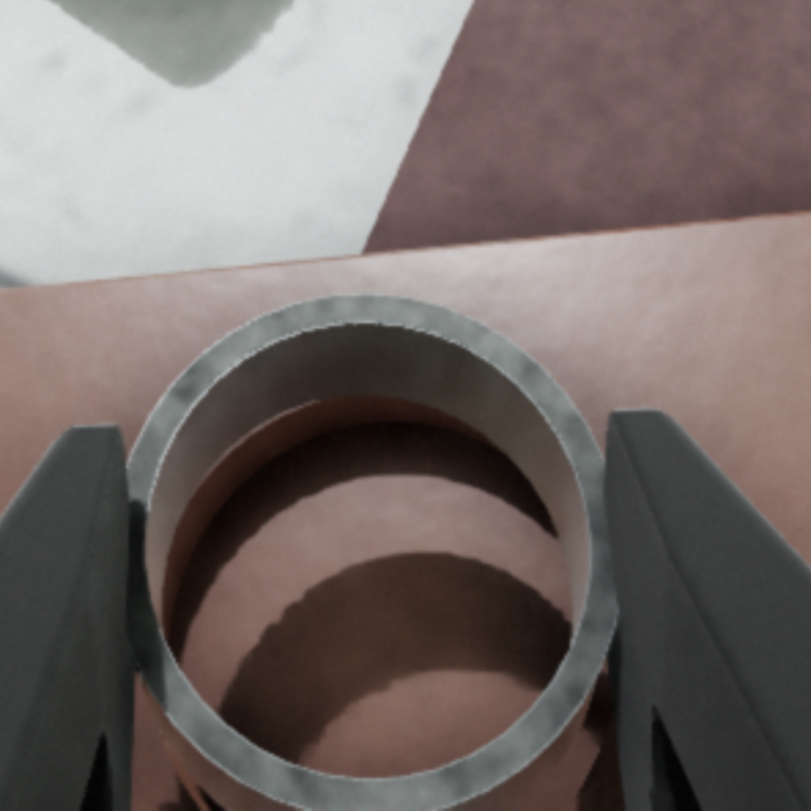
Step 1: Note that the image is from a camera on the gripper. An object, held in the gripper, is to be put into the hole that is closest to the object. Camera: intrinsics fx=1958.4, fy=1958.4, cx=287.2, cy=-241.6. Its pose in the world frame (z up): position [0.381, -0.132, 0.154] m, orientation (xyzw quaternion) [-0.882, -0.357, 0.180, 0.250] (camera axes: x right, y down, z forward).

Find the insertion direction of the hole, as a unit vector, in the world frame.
[0.00, 0.00, -1.00]
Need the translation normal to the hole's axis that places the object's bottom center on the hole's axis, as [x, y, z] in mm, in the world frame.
[0.0, -0.2, 0.0]
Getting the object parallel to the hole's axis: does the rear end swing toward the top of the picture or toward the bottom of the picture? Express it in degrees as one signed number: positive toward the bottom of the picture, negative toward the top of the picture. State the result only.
4
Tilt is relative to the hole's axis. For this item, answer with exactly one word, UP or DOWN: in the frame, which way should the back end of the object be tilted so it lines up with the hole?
DOWN
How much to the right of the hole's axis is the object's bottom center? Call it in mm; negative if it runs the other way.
0.1
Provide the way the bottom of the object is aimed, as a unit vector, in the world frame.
[-0.02, -0.13, -0.99]
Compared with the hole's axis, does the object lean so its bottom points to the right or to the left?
Left
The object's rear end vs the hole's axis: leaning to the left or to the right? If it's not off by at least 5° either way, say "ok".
Right
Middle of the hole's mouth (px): (379, 629)
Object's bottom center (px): (366, 595)
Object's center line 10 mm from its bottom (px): (366, 540)
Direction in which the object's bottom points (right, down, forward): [0.03, 0.63, 0.77]
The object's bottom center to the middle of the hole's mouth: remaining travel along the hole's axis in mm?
Hard to tell when looking along the axis: probably 0 to 12 mm. A side view would help.
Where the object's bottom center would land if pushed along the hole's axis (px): (381, 626)
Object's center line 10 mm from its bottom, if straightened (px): (346, 554)
